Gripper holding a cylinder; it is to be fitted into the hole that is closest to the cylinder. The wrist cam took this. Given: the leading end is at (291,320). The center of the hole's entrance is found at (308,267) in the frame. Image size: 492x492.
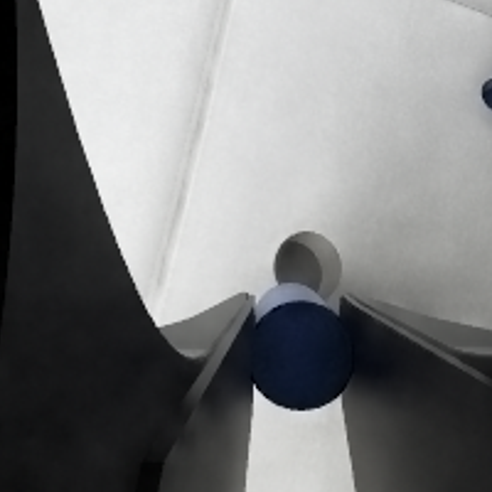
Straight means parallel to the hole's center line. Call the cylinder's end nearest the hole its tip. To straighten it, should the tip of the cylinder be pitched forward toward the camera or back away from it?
The tip should be pitched forward toward the camera.

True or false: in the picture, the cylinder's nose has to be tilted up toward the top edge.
False

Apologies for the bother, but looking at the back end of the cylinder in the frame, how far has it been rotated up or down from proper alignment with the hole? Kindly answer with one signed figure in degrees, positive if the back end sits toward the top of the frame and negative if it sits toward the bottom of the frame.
-4°

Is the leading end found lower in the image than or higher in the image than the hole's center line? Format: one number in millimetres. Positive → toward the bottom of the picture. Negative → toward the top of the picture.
10

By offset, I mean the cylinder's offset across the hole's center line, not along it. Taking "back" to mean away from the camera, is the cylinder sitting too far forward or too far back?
too far forward

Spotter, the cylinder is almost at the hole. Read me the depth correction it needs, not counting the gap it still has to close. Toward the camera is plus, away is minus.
-11 mm
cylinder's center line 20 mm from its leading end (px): (294,331)
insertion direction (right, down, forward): [-0.35, 0.20, 0.91]
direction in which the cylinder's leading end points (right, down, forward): [-0.09, 0.07, 0.99]
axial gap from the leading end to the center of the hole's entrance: 13 mm
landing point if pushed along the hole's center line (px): (274,322)
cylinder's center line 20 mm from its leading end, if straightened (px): (322,316)
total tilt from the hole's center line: 17°
